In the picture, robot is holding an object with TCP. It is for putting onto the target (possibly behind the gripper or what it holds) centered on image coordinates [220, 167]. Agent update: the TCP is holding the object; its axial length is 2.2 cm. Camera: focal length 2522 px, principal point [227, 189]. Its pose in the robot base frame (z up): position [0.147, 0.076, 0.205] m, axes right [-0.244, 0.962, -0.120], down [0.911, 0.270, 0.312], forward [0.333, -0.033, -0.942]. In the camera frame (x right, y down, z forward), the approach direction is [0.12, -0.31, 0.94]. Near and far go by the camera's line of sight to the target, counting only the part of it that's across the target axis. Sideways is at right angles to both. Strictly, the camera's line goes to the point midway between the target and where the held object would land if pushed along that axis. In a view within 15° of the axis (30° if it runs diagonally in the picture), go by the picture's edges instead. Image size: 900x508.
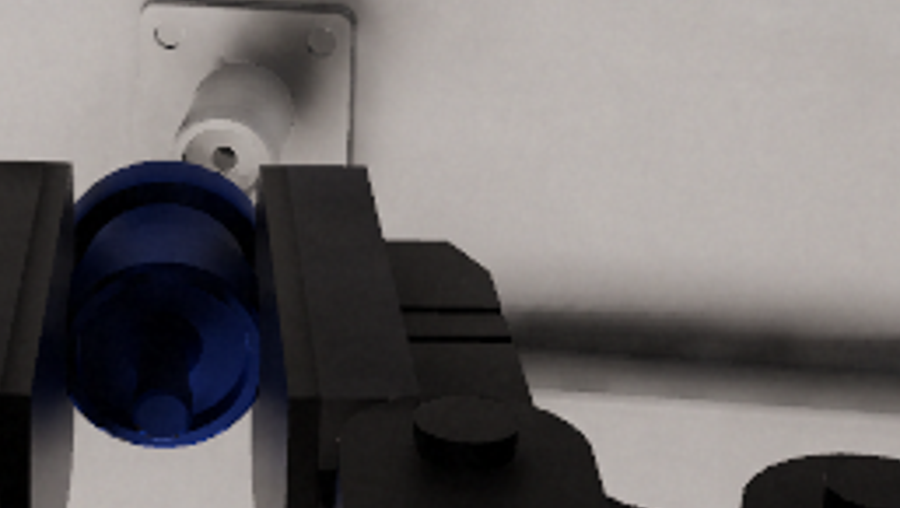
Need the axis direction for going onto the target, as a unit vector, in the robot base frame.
[0.00, 0.00, -1.00]
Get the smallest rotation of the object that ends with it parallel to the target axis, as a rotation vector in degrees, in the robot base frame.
[9, -4, 0]
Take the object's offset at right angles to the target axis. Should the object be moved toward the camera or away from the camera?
away from the camera
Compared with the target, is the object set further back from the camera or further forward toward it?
Further forward
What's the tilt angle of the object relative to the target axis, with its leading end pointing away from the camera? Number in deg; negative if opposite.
-3.3
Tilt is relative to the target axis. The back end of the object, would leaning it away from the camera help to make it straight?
No
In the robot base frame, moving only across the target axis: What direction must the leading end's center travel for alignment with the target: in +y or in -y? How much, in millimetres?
1.1 mm +y
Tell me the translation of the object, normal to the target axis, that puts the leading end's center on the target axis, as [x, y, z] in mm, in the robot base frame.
[1.8, 1.1, 0.0]
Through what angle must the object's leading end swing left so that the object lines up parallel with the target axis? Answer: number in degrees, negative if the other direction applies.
-9.6
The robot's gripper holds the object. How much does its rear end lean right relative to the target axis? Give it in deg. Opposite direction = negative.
9.6
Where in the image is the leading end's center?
[164, 254]
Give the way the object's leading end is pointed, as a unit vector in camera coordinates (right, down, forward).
[-0.02, -0.42, 0.91]
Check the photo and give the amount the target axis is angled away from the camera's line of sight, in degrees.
19.1
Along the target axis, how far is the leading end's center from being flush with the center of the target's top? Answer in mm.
25.3 mm
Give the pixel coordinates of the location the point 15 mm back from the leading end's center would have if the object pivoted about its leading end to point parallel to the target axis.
[129, 336]
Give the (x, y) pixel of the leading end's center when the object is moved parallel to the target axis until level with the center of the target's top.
[212, 142]
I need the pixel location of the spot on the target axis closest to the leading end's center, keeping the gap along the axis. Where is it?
[174, 282]
